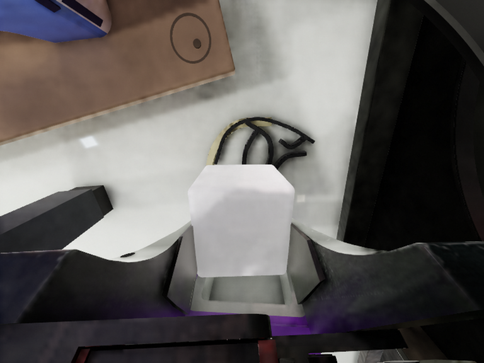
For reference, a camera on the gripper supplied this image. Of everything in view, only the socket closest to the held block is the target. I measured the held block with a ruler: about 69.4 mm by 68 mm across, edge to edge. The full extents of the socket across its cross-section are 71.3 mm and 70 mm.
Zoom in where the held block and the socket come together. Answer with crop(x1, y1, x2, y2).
crop(140, 153, 350, 363)
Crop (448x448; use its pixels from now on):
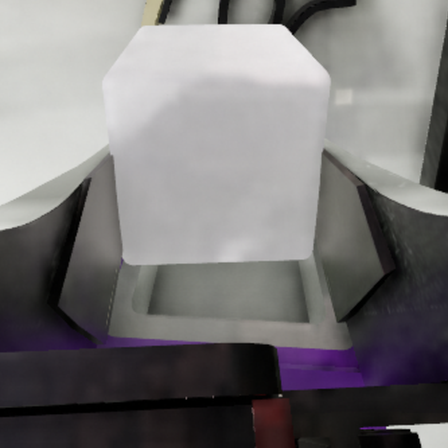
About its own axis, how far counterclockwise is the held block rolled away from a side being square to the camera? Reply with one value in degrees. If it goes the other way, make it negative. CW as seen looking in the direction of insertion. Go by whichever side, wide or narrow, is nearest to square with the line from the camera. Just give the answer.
1
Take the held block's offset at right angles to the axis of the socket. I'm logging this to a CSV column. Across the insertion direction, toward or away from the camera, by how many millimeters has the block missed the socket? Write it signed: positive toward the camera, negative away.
-5.7
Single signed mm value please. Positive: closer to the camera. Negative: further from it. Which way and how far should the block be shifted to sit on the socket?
5.7
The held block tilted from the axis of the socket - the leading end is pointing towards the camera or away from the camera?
towards
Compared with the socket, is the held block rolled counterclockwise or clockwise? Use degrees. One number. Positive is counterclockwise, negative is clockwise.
5
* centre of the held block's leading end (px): (215, 202)
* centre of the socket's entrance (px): (229, 237)
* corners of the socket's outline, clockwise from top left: (164, 180), (297, 185), (329, 324), (128, 313)
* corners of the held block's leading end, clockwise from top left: (150, 160), (276, 157), (311, 262), (124, 268)
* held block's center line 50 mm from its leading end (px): (215, 99)
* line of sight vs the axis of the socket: 42 degrees
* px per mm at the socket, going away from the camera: 1.9
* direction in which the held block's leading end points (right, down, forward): [0.00, 0.95, 0.32]
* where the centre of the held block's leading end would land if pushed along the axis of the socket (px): (215, 226)
